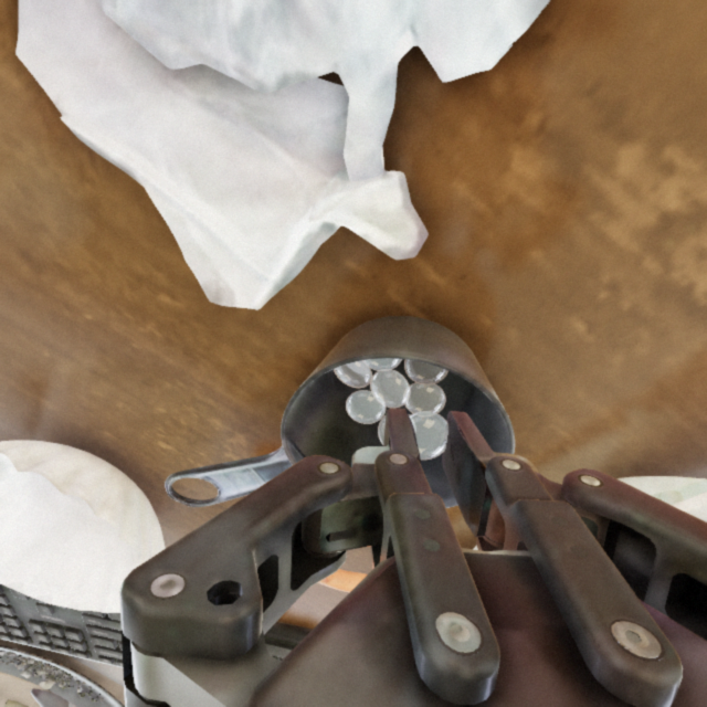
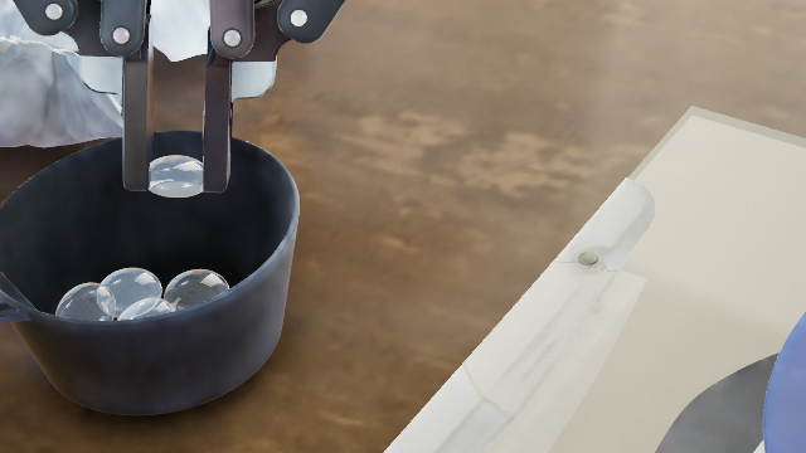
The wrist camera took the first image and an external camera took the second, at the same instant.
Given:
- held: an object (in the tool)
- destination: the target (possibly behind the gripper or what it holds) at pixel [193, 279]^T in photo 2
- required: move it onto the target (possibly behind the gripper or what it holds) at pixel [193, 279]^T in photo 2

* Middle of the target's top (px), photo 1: [426, 374]
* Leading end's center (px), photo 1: [422, 430]
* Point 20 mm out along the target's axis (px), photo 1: [423, 406]
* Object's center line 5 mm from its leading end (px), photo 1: [424, 438]
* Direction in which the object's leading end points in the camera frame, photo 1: [0.00, -0.37, 0.93]
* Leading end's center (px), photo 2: [176, 189]
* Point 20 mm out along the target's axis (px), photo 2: [182, 224]
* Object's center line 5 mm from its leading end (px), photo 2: [176, 172]
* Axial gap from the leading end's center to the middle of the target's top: 33 mm
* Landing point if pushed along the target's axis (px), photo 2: [194, 280]
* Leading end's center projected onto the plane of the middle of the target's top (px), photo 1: [426, 374]
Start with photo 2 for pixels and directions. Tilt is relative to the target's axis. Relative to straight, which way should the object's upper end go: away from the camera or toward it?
Its upper end should go toward the camera.
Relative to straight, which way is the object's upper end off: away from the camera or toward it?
Its upper end is off away from the camera.
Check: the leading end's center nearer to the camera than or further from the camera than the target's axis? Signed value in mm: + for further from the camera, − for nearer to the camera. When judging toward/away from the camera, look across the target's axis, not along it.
0
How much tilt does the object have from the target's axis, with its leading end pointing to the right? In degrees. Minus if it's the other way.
-11.1
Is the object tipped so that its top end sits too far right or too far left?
right
